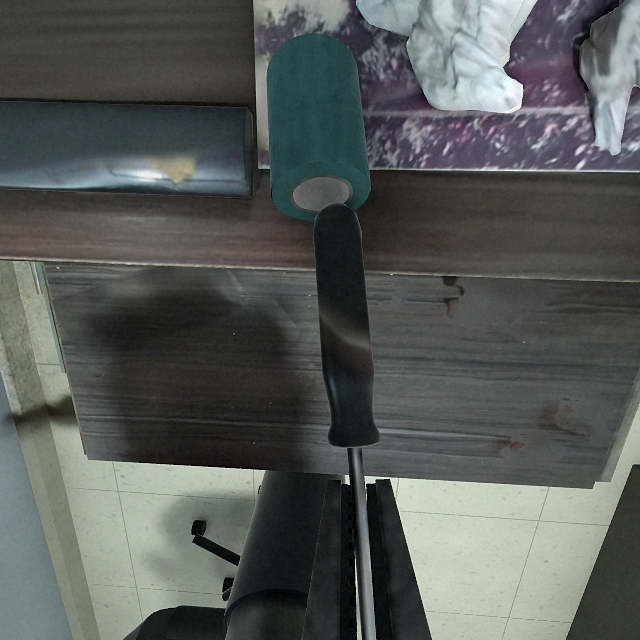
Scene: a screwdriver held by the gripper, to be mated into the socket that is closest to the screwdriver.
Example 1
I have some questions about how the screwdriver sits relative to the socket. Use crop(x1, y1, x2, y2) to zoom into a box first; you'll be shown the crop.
crop(210, 100, 520, 410)
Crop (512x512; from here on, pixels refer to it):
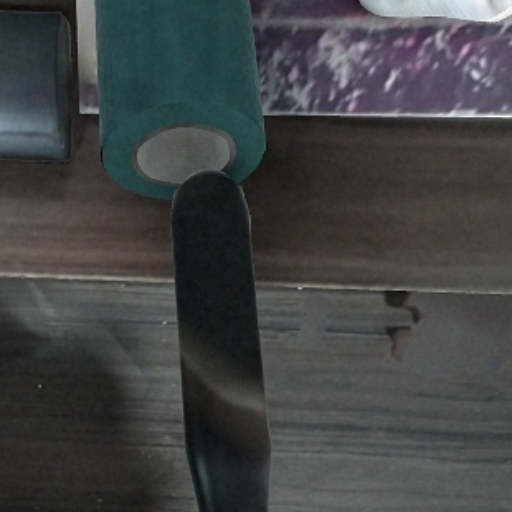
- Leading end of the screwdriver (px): (206, 176)
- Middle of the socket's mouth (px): (183, 157)
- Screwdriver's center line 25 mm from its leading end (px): (214, 276)
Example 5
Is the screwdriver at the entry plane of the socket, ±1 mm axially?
Yes
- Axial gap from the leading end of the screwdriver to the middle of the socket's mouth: 0 mm
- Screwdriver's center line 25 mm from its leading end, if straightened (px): (214, 275)
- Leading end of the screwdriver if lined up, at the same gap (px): (183, 157)
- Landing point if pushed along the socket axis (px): (206, 175)
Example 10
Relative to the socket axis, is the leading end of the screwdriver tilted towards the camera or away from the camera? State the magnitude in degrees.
2° towards
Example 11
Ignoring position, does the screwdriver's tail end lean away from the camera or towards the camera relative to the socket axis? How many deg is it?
2° away
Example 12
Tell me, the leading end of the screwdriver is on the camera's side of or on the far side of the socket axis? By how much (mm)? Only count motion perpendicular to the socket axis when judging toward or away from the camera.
8 mm to the far side
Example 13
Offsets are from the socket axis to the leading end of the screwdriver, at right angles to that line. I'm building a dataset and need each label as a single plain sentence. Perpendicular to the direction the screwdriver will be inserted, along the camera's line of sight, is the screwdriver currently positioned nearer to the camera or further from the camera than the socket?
It is positioned further from the camera.
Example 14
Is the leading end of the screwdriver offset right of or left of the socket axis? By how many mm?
5 mm right
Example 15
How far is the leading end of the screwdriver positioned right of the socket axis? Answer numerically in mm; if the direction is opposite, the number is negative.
+5
